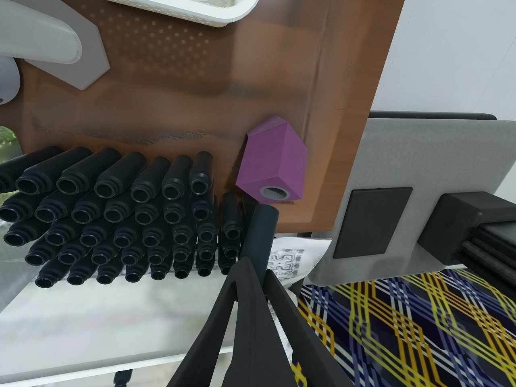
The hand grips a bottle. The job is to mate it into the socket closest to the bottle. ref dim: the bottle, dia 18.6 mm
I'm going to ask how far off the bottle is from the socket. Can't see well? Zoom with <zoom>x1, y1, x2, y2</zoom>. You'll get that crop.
<zoom>220, 160, 360, 300</zoom>
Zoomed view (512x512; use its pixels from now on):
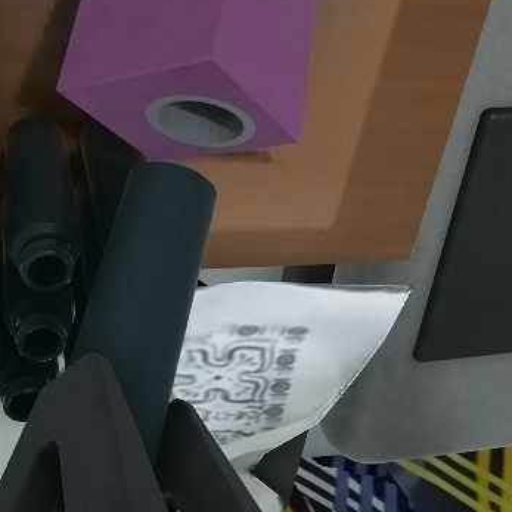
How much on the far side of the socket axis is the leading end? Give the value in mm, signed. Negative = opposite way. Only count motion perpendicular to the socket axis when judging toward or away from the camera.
-3
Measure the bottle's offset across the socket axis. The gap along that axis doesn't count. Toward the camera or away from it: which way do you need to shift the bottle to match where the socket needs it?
Away
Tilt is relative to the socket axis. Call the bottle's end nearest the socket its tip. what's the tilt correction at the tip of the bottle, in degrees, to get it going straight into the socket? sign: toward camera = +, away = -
+8°
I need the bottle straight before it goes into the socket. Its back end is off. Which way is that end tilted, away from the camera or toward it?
Toward the camera.
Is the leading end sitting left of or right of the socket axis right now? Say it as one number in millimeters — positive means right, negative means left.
-3
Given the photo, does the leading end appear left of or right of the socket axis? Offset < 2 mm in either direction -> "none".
left
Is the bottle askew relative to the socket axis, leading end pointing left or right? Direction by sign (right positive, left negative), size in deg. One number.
4
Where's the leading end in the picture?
[173, 184]
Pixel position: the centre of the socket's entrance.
[199, 122]
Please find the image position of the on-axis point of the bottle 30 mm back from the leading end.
[135, 321]
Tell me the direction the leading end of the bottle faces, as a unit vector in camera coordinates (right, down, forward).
[0.26, -0.80, 0.54]
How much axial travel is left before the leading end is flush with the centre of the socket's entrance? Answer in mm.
17 mm
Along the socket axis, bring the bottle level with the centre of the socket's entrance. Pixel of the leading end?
[186, 113]
